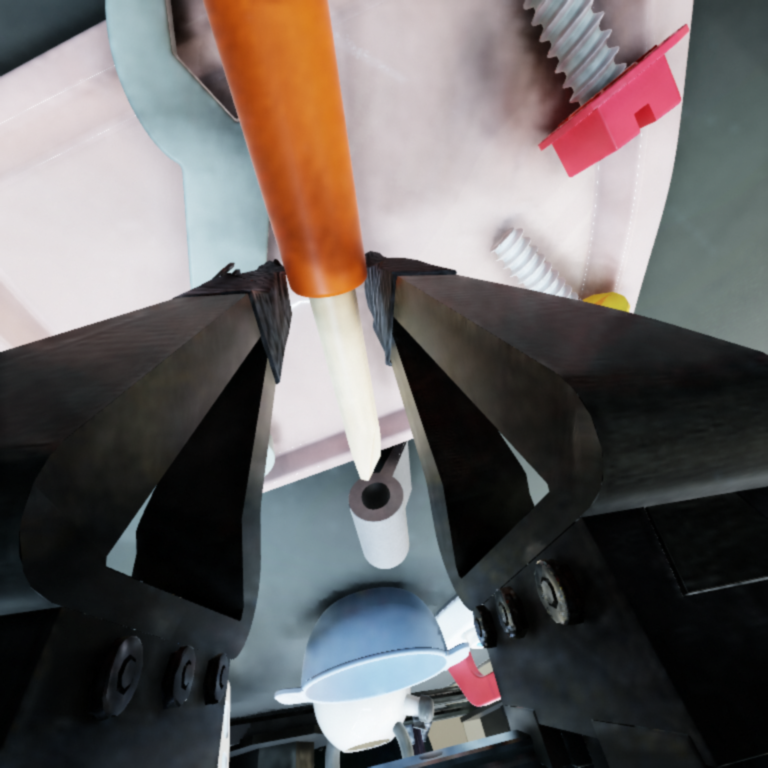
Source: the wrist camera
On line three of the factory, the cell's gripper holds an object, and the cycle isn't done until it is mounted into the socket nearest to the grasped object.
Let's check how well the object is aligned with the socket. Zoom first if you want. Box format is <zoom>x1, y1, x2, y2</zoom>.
<zoom>280, 360, 460, 540</zoom>
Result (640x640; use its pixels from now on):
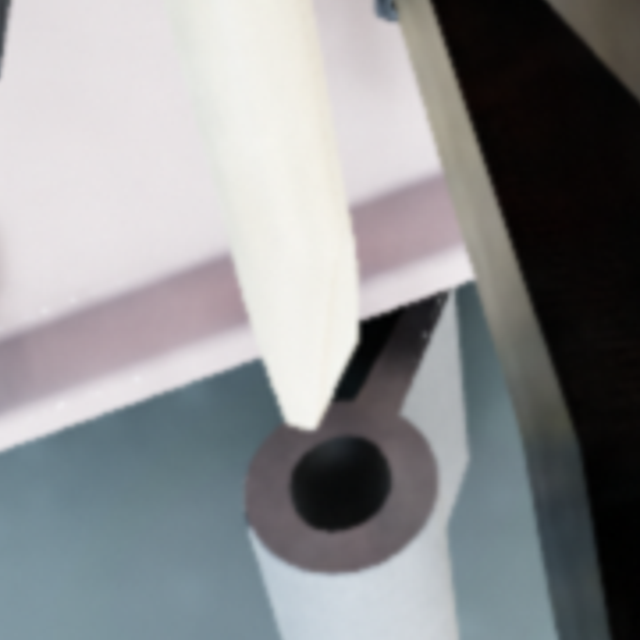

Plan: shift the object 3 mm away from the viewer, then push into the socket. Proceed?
Yes. It's already straight, so go ahead.

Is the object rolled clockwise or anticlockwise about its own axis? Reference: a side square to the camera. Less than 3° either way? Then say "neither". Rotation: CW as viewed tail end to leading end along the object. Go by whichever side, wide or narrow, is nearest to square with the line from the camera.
clockwise

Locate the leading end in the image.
(323, 382)

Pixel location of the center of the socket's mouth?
(340, 482)

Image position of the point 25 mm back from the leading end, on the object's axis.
(289, 230)

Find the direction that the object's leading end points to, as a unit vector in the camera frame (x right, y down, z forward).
[0.11, 0.77, 0.63]

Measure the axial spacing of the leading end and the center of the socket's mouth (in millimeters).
24

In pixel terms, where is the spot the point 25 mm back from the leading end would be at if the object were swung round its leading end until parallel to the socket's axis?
(292, 227)

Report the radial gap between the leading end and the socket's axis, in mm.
3
